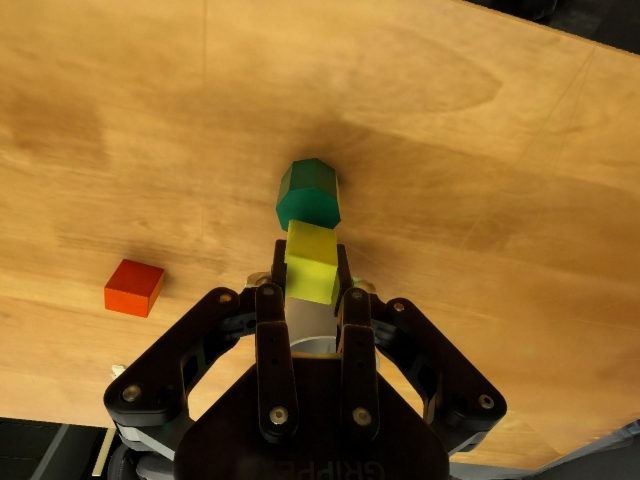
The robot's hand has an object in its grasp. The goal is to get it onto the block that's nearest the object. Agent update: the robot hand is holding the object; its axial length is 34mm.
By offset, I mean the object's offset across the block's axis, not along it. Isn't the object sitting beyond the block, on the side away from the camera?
Yes
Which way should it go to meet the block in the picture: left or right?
Left
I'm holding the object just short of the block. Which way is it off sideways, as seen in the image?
Right.
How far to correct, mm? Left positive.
2 mm
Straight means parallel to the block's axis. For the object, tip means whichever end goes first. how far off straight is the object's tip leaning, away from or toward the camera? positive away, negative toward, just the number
+4°
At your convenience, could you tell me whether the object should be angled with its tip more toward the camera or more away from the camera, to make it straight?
Toward
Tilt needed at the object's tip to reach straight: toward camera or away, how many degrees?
Toward, 4°
